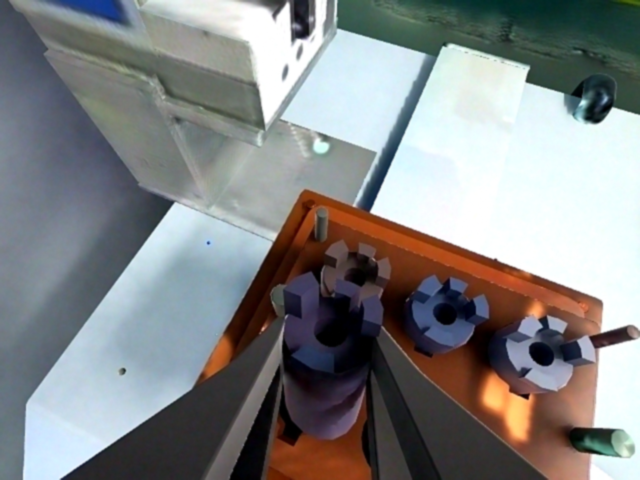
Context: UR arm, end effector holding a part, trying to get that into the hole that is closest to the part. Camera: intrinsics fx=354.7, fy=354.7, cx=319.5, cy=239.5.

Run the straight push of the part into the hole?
Not yet. Tilt the part's rear end 20° toward the bottom of the picture, pivoting on its bottom. Move the part 8.7 mm left. Then slide it straight in.
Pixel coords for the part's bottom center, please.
(323, 401)
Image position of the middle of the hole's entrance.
(301, 401)
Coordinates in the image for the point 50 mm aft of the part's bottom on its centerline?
(327, 333)
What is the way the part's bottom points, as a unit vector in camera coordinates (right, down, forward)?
[-0.02, 0.72, 0.69]
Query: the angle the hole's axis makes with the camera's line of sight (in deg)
3°
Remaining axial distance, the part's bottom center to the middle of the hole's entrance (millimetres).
Unclear when looking along the axis: about 1 to 19 mm. A look from the side would help.
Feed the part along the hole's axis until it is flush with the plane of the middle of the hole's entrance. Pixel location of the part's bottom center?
(322, 402)
